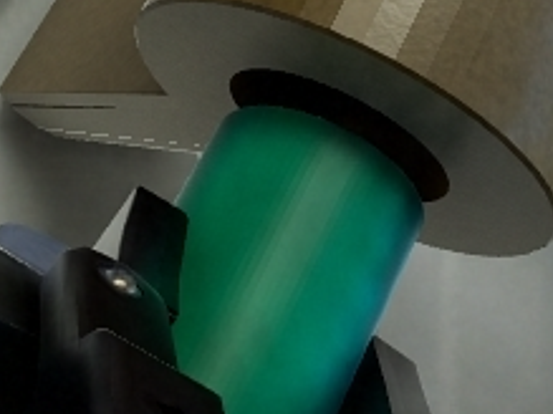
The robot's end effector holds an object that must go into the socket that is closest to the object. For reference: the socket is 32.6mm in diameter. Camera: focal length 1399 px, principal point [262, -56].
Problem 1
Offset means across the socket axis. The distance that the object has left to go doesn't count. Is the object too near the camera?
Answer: Yes
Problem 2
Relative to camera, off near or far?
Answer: Near
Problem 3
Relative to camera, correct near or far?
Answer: Far
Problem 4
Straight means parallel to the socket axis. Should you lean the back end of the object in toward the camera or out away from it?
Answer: away
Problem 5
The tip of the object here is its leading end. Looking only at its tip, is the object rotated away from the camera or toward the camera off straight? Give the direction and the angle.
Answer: Away from the camera, 9°
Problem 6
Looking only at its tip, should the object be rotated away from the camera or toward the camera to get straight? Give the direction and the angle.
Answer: Toward the camera, 9°
